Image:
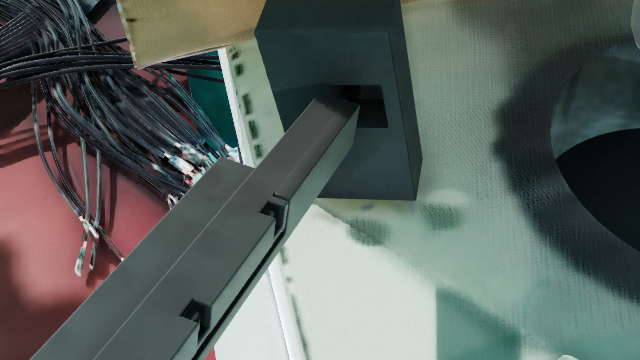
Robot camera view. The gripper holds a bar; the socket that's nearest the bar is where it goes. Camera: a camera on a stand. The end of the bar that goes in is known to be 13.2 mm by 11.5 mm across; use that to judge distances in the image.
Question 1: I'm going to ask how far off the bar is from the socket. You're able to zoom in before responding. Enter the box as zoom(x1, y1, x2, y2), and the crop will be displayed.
zoom(210, 0, 500, 290)
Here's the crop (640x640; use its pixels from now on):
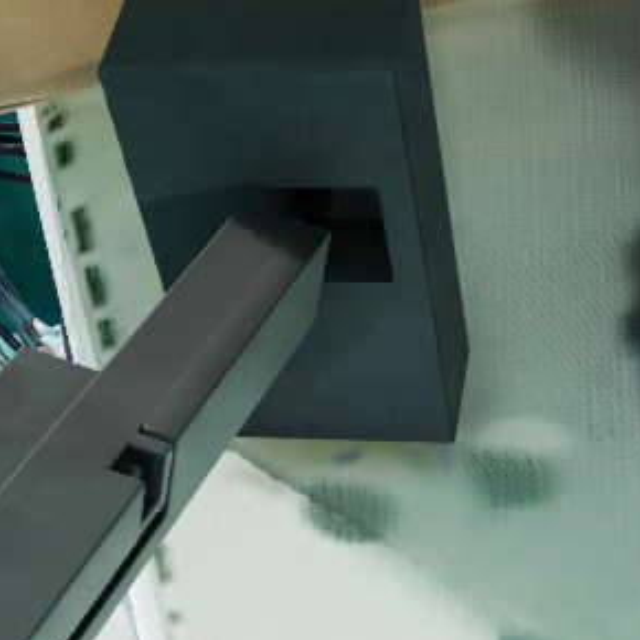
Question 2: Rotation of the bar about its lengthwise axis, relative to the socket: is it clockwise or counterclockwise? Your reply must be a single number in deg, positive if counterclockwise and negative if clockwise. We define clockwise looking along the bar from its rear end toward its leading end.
-15
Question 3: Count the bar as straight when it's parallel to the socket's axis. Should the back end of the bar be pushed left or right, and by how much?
Right, 12°
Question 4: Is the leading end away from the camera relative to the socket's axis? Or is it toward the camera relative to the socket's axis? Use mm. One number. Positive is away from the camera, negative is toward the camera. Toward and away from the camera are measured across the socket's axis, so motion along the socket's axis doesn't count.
-3
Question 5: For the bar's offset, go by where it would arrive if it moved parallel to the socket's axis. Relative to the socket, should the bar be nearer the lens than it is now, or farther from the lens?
Farther
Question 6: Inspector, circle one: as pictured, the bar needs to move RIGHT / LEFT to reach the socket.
Right
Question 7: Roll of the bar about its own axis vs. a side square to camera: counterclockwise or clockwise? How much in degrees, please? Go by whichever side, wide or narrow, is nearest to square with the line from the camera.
counterclockwise, 24°
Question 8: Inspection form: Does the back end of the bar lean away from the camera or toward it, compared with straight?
The back end leans 15° toward the camera.
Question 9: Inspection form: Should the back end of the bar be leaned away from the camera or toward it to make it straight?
The back end should be leaned 15° away from the camera.
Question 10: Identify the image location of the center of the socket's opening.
(328, 236)
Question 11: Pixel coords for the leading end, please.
(279, 262)
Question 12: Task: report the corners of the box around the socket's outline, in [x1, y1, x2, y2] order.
[261, 187, 394, 282]
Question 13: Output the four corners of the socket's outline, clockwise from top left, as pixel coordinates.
(261, 188), (377, 187), (394, 282), (283, 281)
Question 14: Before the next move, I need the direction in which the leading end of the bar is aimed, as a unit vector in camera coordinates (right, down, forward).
[0.35, -0.49, 0.80]
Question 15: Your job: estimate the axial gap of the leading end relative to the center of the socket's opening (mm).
9 mm
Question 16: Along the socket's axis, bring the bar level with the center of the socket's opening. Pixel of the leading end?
(292, 211)
